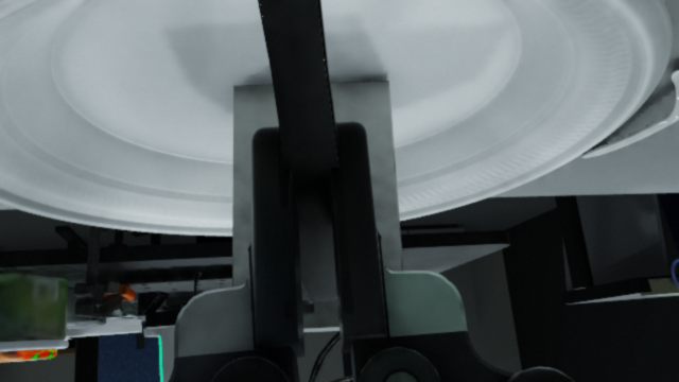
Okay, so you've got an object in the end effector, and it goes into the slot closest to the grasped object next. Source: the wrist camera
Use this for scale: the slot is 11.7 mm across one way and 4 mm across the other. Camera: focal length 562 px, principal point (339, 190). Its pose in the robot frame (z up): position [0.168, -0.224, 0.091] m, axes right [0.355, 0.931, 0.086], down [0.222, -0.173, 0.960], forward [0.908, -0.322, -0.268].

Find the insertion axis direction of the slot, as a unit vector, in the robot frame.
[0.93, -0.38, 0.00]
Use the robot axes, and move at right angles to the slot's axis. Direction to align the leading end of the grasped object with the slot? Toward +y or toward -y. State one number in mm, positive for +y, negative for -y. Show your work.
Move to the right ≈ -8.7 mm, along [0.38, 0.92, 0.09]
Move toward the bottom of the picture ≈ 1.0 mm, along [-0.03, -0.08, 1.00]
y: -8.7 × 0.92 + 1.0 × -0.08 = -8.1 mm
Answer: -8.1
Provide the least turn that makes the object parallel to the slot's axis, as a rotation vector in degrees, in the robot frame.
[6, 14, -1]
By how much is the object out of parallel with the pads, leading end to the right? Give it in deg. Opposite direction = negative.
1
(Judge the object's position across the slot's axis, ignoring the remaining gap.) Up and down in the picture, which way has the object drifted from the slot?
Up
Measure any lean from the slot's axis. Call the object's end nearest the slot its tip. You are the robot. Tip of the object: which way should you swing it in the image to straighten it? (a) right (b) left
b
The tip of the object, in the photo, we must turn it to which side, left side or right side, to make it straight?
left
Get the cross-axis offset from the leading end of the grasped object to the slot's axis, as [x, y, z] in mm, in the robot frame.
[-3.3, -8.1, 0.3]
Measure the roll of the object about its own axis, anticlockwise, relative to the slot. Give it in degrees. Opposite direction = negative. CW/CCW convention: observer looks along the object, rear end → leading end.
-1
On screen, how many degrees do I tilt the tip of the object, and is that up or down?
15°, up
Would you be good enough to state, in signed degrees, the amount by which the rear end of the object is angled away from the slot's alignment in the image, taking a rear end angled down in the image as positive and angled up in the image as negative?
-15°
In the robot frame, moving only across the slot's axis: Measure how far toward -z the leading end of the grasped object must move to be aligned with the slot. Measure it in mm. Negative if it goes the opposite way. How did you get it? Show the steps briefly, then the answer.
Move to the right ≈ -8.7 mm, along [0.38, 0.92, 0.09]
Move toward the bottom of the picture ≈ 1.0 mm, along [-0.03, -0.08, 1.00]
z: -8.7 × 0.09 + 1.0 × 1.0 = 0.2 mm
Answer: -0.2
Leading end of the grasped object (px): (323, 298)
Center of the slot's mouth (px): (294, 307)
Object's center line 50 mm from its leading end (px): (311, 209)
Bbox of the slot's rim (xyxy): [275, 300, 314, 315]
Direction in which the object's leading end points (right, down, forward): [0.02, 0.51, 0.86]
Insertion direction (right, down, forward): [-0.02, 0.27, 0.96]
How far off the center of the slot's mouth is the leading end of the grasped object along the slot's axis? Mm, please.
Can't tell exactly when looking along the axis: about 4 to 23 mm. A look from the side would help.
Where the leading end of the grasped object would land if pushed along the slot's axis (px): (323, 304)
